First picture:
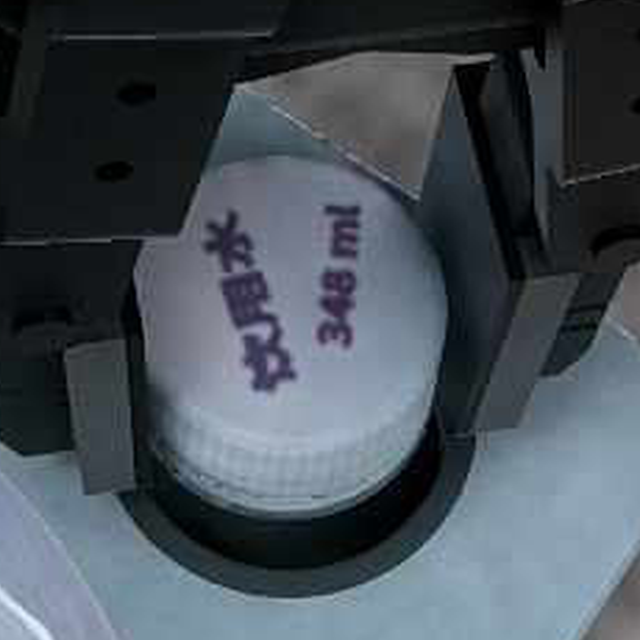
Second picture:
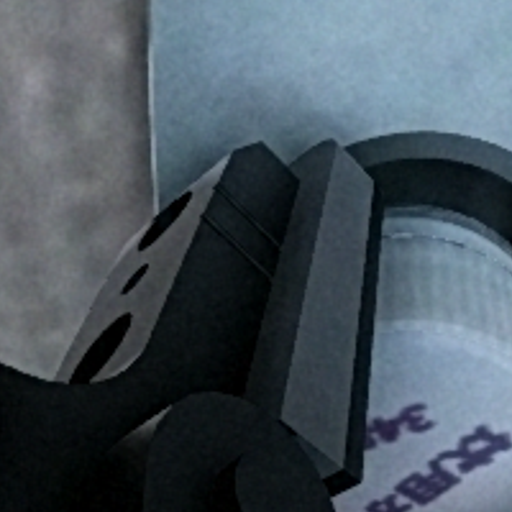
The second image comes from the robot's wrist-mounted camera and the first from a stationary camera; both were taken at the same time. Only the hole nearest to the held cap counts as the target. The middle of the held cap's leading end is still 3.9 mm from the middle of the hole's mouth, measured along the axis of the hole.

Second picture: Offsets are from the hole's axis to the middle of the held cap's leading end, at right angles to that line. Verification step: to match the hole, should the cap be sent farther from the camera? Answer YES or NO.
NO
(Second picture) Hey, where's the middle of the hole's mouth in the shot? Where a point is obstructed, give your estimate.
(415, 293)
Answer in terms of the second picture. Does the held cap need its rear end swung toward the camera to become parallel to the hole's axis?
No
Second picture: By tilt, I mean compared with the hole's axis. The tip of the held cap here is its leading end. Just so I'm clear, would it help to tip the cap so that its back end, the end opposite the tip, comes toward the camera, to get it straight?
No
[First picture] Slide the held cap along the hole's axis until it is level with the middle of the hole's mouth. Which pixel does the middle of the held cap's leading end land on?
(281, 386)
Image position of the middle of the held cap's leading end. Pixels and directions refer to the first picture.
(282, 373)
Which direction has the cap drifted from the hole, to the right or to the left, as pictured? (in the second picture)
It has drifted to the left.
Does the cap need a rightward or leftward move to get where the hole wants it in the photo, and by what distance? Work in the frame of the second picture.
Rightward, 2.4 mm
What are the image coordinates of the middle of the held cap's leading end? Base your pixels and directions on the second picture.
(398, 331)
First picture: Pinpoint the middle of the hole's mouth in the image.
(289, 413)
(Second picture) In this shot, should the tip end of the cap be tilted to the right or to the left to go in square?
It should be tilted to the left.
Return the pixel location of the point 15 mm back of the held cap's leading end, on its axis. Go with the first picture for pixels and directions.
(292, 316)
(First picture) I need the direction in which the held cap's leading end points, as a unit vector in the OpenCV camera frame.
[-0.14, 0.34, 0.93]
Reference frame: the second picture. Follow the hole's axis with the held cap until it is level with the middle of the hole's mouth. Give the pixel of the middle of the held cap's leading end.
(395, 308)
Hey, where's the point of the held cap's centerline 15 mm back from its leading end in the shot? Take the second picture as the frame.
(403, 429)
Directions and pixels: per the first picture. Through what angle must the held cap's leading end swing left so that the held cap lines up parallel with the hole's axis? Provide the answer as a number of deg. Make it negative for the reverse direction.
-3
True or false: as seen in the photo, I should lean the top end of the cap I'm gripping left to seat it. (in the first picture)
True
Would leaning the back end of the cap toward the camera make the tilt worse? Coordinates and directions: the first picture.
No
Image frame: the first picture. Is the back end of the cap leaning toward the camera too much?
No
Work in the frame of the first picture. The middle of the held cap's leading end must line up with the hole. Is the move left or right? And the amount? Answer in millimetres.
Right, 0.9 mm
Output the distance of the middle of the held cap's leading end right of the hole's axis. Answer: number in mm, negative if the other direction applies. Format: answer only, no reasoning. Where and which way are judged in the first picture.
-0.9
